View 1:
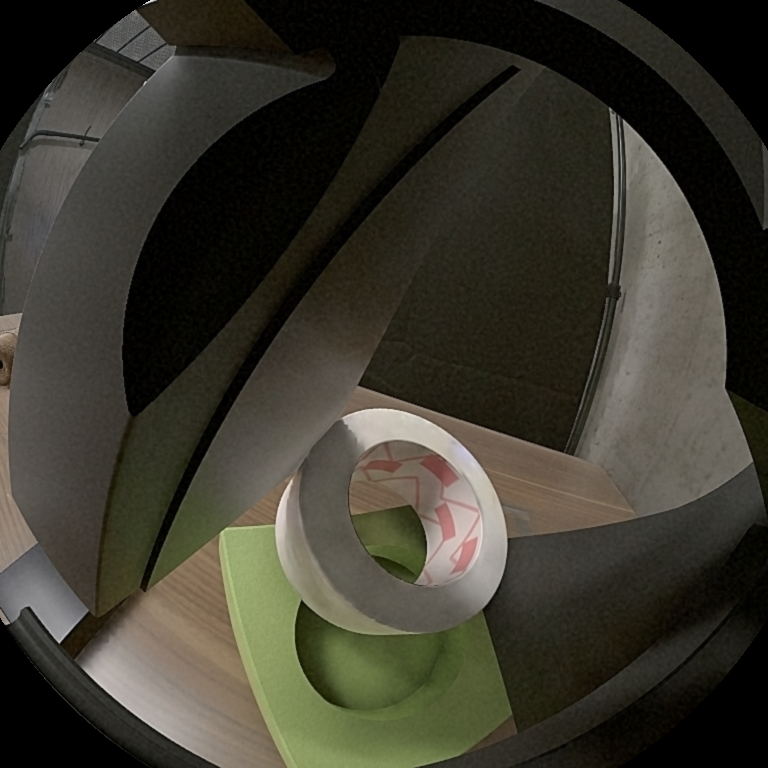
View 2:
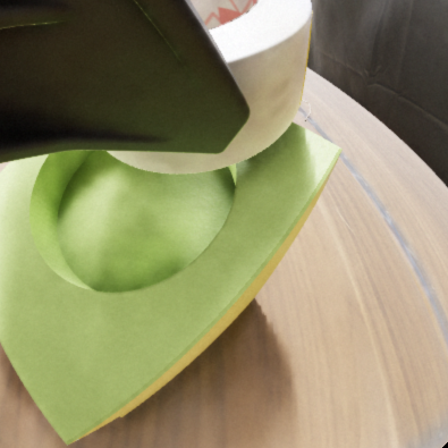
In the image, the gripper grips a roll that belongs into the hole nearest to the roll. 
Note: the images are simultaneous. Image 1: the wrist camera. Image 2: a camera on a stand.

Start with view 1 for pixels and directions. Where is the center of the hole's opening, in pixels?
x=393, y=632
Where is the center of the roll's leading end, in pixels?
x=375, y=536
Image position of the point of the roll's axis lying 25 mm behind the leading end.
x=417, y=511
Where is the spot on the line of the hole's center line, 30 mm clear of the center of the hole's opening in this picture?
x=449, y=629
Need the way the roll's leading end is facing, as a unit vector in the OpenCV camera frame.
[-0.48, 0.64, 0.60]
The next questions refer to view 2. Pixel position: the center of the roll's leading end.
x=191, y=81
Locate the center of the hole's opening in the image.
x=119, y=176
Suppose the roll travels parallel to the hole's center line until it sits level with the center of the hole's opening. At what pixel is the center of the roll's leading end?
x=196, y=104
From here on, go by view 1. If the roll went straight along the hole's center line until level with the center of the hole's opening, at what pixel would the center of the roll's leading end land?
x=362, y=543
